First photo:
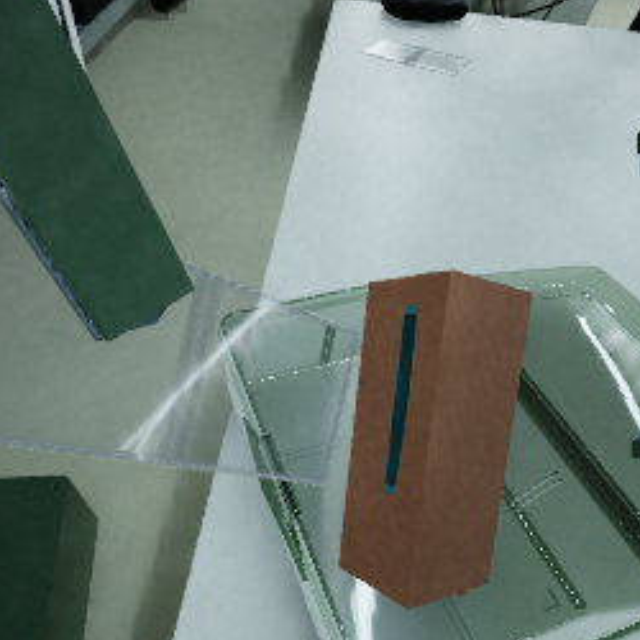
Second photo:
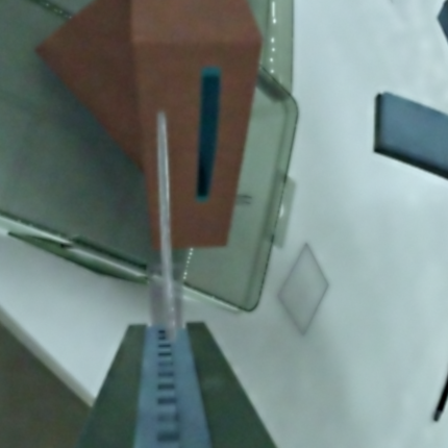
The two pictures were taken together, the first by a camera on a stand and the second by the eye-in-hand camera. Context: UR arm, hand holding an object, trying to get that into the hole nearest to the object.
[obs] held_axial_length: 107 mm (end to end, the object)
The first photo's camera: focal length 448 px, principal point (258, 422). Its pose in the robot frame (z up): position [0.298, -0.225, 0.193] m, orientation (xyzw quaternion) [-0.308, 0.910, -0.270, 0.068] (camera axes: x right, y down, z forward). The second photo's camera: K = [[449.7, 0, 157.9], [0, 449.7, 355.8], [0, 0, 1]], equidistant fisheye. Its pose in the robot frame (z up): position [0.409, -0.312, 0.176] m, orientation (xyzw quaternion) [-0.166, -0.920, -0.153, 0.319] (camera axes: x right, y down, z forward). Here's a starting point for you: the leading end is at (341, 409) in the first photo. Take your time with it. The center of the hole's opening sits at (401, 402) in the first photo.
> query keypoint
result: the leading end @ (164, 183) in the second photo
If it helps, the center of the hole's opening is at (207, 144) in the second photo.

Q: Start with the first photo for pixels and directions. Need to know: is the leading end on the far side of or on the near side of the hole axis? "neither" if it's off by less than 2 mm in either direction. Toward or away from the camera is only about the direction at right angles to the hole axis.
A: far side

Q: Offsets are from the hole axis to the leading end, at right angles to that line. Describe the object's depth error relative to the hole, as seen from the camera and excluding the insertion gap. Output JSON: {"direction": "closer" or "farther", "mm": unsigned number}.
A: {"direction": "farther", "mm": 13.9}

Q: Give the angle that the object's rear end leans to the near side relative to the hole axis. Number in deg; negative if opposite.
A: +1

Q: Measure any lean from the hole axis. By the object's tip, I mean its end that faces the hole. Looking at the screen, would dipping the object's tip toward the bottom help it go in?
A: No

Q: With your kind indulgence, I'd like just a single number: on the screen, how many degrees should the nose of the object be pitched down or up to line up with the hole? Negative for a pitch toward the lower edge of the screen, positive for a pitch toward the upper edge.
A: +10°
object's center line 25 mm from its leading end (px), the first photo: (280, 393)
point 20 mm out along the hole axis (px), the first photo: (354, 400)
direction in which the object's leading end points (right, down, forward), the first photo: [0.81, 0.17, 0.56]
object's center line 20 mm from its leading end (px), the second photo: (168, 232)
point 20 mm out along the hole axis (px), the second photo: (215, 195)
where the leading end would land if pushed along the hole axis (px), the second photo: (162, 155)
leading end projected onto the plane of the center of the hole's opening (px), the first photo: (367, 409)
